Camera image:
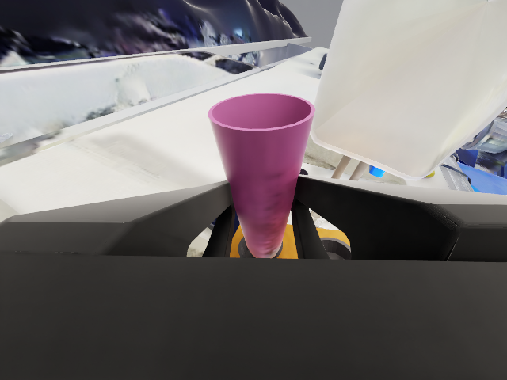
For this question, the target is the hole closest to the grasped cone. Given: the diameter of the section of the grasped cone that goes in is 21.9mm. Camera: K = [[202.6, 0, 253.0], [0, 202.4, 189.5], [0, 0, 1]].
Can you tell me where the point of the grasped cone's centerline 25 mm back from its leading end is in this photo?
(263, 221)

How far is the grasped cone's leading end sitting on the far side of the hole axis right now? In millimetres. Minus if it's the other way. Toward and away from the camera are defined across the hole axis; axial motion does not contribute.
-5.8

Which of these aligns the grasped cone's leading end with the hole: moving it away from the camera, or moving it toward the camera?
Away

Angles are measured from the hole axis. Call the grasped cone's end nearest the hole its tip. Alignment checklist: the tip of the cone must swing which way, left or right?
right

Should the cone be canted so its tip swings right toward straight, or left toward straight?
Right

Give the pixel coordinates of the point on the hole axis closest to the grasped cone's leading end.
(259, 241)

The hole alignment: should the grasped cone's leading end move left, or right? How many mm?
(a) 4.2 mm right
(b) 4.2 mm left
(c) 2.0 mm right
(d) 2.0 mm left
d

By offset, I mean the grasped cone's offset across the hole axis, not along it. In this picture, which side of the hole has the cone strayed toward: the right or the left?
It has strayed toward the right.

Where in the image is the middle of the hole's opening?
(260, 245)

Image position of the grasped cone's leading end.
(263, 247)

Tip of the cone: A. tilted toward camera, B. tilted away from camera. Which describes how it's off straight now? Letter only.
B

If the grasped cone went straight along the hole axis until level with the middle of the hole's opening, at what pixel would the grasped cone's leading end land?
(264, 251)

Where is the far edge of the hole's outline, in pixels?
(256, 231)

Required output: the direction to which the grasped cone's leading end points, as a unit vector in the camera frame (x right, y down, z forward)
[0.04, 0.76, 0.65]
